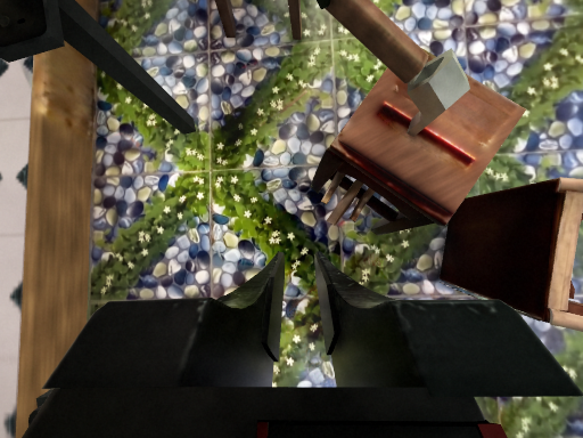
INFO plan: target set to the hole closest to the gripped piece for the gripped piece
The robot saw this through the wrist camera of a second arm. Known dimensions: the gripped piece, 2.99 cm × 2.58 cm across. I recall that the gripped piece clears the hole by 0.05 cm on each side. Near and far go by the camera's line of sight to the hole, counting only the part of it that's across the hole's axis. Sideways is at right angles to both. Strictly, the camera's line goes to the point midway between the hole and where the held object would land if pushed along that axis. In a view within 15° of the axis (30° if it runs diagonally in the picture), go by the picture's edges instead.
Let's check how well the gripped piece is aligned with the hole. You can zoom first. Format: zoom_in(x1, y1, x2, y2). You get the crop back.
zoom_in(360, 0, 500, 140)
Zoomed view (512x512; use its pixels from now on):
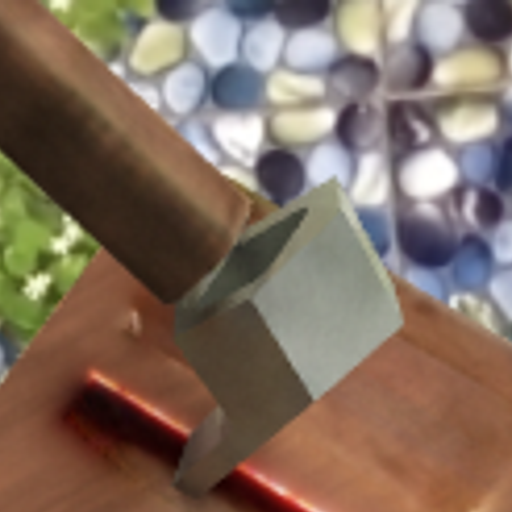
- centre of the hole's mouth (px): (249, 260)
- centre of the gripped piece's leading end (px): (212, 260)
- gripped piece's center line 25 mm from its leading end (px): (160, 210)
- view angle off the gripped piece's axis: 80 degrees
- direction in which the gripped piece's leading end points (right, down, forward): [0.81, 0.57, 0.14]
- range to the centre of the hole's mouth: 34.0 cm
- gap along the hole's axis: 8.4 mm
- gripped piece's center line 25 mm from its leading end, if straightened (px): (173, 199)
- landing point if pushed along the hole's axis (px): (225, 280)

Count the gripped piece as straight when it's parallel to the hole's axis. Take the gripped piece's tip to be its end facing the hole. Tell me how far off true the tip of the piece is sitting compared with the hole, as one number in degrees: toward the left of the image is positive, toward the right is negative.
-10°

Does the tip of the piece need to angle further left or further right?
Further left

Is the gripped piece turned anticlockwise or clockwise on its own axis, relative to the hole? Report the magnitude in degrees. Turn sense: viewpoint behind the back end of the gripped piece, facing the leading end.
anticlockwise, 15 degrees

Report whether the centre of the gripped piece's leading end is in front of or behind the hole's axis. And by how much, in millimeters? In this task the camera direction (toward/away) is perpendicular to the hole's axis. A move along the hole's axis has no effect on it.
Unclear from this view: probably between 4.0 mm in front and 13.0 mm behind. A closer look or another angle would help.

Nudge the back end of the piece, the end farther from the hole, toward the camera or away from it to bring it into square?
Toward the camera

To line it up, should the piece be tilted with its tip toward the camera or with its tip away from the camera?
Tilt it 9° with its tip away from the camera.

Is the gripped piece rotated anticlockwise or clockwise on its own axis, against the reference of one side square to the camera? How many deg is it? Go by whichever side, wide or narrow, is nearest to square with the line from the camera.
clockwise, 27 degrees
